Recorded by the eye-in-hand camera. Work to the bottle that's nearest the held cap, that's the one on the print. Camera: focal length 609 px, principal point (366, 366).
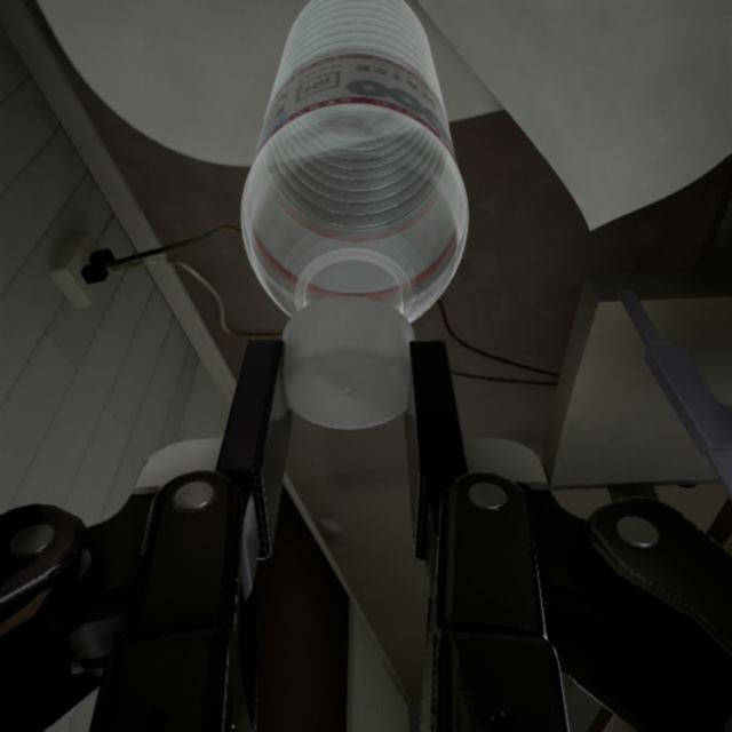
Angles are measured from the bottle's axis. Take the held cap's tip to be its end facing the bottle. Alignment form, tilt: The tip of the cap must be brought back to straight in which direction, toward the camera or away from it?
The tip must be brought back 6.5° away from the camera.
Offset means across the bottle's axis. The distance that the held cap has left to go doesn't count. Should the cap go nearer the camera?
No
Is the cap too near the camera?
Yes
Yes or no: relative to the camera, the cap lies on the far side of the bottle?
No
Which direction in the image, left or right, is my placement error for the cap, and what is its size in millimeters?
Left, 1 mm
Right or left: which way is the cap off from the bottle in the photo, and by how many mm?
Left, 1 mm
